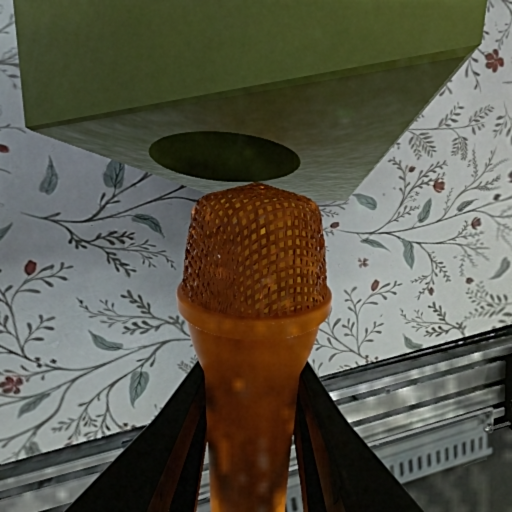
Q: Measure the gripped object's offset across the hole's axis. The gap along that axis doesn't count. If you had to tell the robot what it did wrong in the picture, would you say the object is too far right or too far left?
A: I'd say it's too far right.
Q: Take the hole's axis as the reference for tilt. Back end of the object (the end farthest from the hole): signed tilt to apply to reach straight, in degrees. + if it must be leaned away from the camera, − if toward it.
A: -6°
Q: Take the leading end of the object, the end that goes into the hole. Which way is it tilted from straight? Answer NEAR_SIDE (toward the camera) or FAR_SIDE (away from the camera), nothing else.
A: NEAR_SIDE
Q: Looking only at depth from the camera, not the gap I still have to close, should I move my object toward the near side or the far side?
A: Toward the far side.
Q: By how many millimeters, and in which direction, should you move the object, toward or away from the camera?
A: 12 mm away from the camera
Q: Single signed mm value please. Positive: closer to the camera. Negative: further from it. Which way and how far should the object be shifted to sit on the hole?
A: -12
